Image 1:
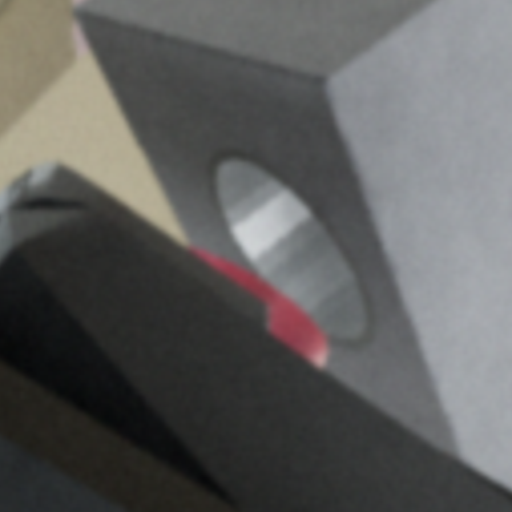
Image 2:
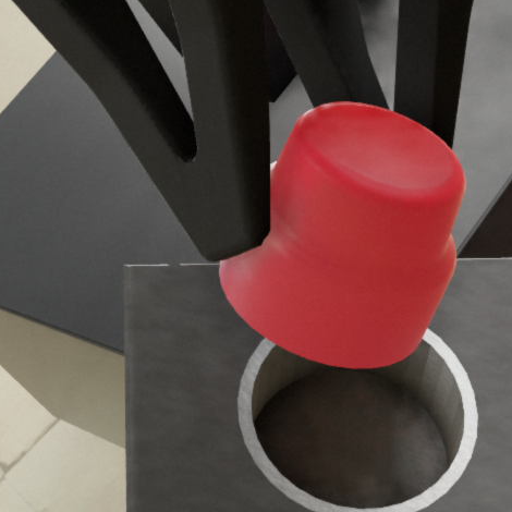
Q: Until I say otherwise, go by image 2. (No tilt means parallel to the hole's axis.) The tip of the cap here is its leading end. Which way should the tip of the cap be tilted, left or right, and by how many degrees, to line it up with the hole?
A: Right, 11 degrees
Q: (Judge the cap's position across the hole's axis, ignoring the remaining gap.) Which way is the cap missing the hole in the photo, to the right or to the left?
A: It's missing it to the left.
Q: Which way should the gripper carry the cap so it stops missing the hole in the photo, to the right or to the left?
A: It should carry it to the right.
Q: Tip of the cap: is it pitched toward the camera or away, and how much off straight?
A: Toward, 19°
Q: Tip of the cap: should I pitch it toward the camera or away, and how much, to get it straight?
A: Away, 19°
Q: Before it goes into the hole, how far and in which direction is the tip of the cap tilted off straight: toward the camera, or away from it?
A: 19° toward the camera
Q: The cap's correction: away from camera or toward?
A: Toward the camera.
